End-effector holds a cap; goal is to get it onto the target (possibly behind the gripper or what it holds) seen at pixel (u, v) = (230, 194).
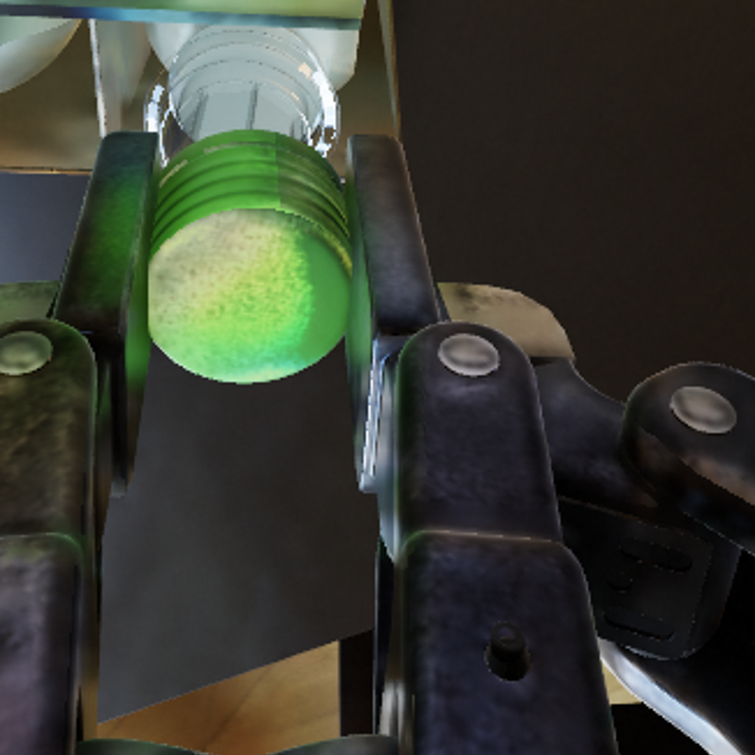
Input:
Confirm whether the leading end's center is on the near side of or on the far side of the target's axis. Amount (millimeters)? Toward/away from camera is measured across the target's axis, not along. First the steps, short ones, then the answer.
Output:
Leading end at (247, 213), target at (230, 194)
Gap along the axis ≈ 4.9 mm
Pushed straight on, it lands at (250, 193)
Its miss has a component of 3.8 px to the near side
Scale that way ≈ 6.45 px/mm
Offset = 3.8 / 6.45 = 0.6 mm
Answer: near side, 0.6 mm
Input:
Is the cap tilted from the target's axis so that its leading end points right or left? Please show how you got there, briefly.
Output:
Leading end at (247, 213)
10 mm back along its center line: (248, 261)
If it were straight, that would be at (241, 260)
The difference has a component of 7.6 px right
At about 8.33 px/mm, that's 7.6 / 8.33 = 0.9 mm
Its rear end leans asin(0.9 / 10) = 5° that way, so its leading end points left
Answer: left
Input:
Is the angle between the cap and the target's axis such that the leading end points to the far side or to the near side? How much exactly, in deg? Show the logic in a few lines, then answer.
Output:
Leading end at (247, 213)
10 mm back along its center line: (248, 261)
If it were straight, that would be at (241, 260)
The difference has a component of 0.9 px to the far side
At about 6.94 px/mm, that's 0.9 / 6.94 = 0.1 mm
Its rear end leans asin(0.1 / 10) = 1° that way, so its leading end points to the near side
Answer: near side, 1°
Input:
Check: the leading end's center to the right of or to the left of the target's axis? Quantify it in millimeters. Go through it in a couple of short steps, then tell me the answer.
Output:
Leading end at (247, 213), target at (230, 194)
Gap along the axis ≈ 4.9 mm
Pushed straight on, it lands at (250, 193)
Its miss has a component of 19.8 px right
Scale that way ≈ 7.54 px/mm
Offset = 19.8 / 7.54 = 2.6 mm
Answer: right, 2.6 mm
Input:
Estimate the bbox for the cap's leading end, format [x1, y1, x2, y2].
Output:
[146, 126, 346, 294]
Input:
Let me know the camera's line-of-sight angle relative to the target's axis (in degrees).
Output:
32°
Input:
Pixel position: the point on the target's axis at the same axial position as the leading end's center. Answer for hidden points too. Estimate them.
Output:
(226, 214)
